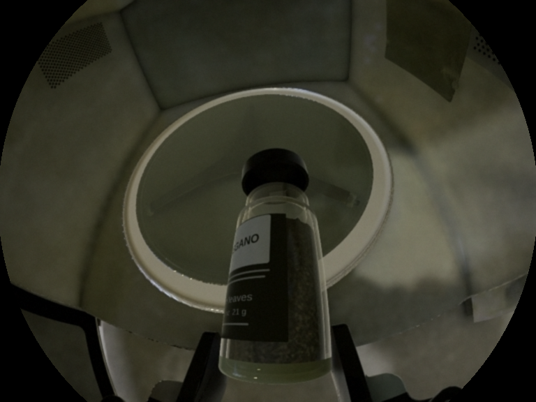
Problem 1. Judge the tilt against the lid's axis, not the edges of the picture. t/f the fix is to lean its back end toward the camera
false

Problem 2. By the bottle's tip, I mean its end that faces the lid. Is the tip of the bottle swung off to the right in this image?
Yes.

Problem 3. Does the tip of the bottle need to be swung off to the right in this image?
No.

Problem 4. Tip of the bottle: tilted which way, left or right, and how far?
4° to the right
